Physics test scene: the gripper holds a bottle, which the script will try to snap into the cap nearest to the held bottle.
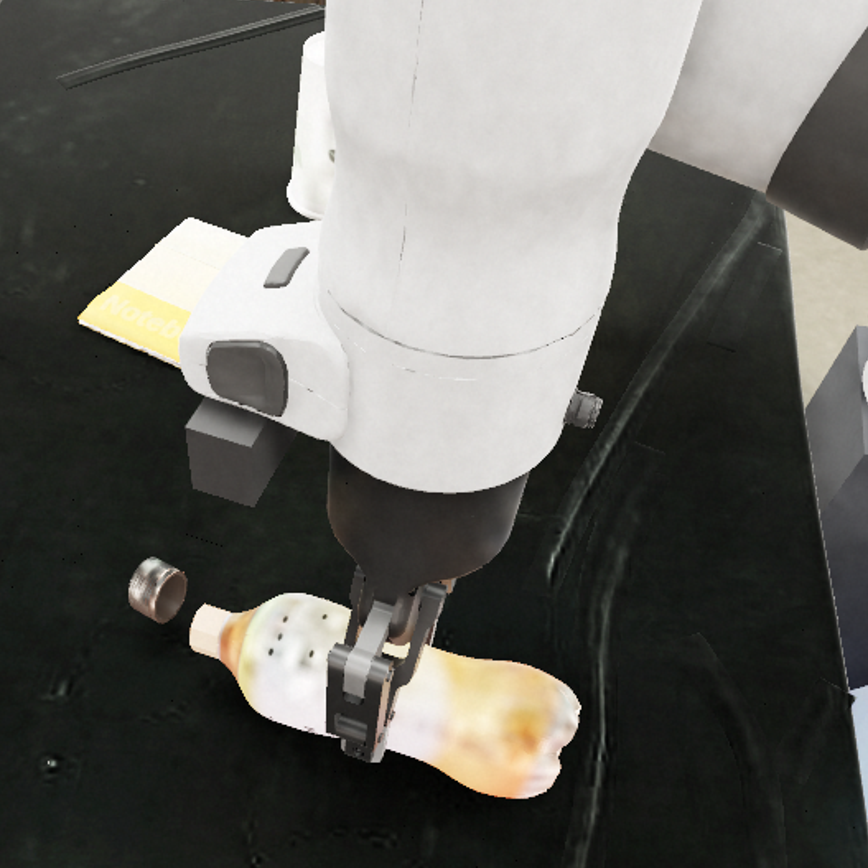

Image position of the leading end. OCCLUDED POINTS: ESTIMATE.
(199, 627)
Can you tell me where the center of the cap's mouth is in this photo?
(170, 597)
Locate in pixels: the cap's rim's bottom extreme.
(160, 619)
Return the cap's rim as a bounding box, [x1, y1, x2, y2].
[156, 574, 184, 619]
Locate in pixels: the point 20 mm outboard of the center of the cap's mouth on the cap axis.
(199, 613)
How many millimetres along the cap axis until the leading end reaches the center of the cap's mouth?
31 mm
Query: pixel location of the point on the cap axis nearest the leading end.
(214, 622)
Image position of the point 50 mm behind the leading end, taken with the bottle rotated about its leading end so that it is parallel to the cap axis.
(274, 669)
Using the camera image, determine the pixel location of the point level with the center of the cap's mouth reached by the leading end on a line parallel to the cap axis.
(153, 602)
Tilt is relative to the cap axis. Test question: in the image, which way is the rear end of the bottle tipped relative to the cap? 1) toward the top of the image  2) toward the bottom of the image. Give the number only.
1
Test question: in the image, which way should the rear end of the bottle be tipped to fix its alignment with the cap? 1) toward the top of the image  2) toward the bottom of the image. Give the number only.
2
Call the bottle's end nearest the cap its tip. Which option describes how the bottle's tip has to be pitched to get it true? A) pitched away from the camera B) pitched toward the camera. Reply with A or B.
A
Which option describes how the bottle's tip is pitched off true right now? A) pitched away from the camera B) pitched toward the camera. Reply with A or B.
B
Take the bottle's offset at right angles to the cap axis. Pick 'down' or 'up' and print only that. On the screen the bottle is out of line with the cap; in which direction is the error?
down
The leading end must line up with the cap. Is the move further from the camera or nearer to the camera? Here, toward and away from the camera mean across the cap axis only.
Further
